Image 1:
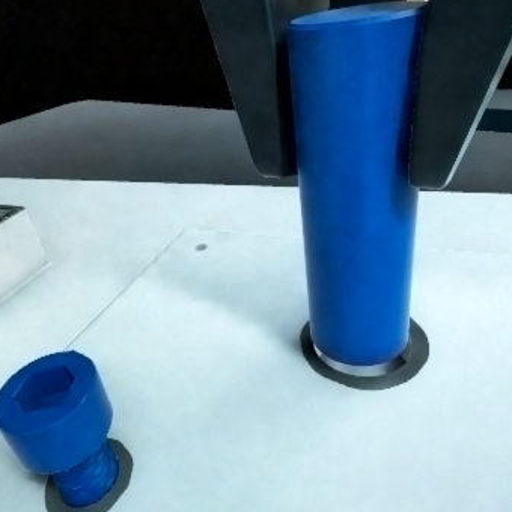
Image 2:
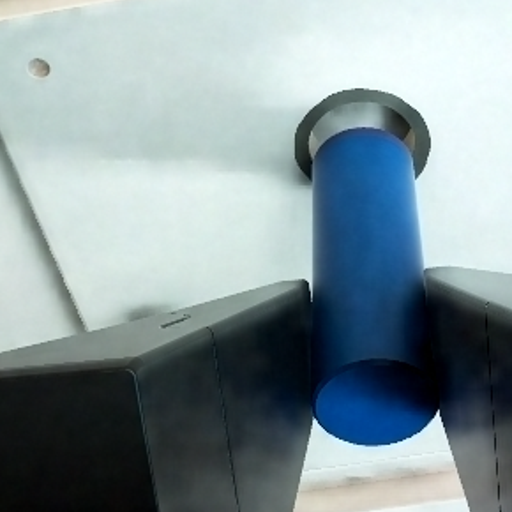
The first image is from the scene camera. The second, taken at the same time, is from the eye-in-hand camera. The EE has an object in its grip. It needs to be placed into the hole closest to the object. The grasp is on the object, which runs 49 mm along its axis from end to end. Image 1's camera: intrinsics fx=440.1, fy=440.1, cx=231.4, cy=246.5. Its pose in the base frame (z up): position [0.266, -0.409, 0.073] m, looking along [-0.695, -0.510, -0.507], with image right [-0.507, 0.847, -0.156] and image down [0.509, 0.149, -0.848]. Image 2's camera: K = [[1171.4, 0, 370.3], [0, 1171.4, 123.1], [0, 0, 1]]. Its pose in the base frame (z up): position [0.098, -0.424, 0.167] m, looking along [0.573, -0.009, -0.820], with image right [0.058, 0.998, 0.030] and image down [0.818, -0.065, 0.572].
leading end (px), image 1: (357, 333)
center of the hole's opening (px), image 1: (361, 339)
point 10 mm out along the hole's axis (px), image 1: (361, 295)
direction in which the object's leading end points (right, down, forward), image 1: [0.15, 0.84, 0.51]
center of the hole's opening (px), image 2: (362, 146)
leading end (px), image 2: (362, 166)
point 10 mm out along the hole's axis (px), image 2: (363, 184)
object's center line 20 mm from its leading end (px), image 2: (366, 250)
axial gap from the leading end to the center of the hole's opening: 3.0 mm
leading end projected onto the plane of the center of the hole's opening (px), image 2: (362, 155)
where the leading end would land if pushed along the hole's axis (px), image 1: (358, 346)
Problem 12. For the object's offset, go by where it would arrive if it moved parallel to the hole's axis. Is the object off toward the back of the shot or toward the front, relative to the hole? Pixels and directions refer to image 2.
Toward the back
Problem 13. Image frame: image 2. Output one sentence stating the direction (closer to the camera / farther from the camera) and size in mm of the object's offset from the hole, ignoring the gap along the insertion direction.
The object is 1.8 mm farther from the camera.
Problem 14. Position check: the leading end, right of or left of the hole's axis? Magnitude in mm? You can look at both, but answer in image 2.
0.1 mm left
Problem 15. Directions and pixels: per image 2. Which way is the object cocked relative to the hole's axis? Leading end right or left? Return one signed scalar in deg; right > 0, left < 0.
0
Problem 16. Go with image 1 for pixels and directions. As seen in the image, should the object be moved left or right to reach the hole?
Right
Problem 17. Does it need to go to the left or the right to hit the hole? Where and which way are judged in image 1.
right
